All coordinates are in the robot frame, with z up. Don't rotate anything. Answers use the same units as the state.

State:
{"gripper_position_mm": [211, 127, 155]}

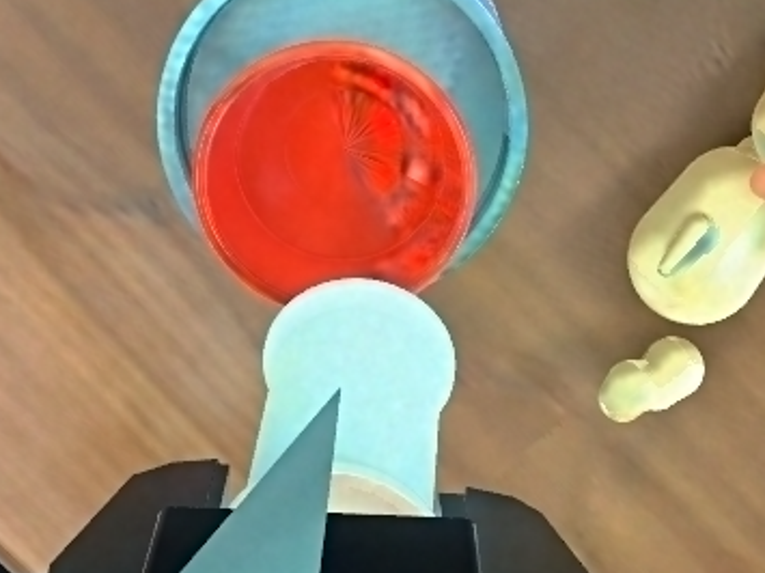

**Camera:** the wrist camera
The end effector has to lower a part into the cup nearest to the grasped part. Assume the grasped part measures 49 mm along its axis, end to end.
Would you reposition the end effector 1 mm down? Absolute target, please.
[211, 127, 154]
